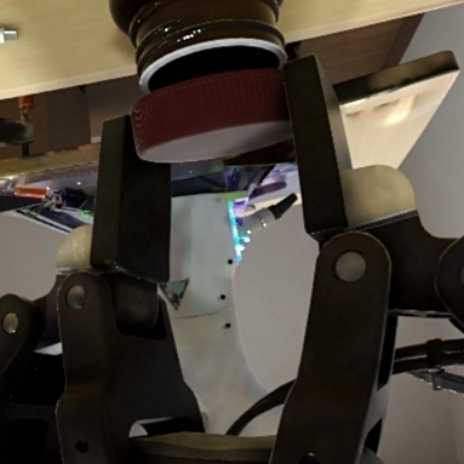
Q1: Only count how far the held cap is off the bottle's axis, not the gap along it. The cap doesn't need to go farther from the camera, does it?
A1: No, it doesn't.
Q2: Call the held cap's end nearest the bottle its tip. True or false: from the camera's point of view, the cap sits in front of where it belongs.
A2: False
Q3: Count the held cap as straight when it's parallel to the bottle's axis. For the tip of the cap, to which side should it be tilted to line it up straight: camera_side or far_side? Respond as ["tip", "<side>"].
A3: ["tip", "far_side"]
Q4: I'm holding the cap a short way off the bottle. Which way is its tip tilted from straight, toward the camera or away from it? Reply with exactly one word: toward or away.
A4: toward
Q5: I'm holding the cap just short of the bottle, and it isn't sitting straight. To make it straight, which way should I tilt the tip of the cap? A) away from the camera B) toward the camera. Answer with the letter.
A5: A
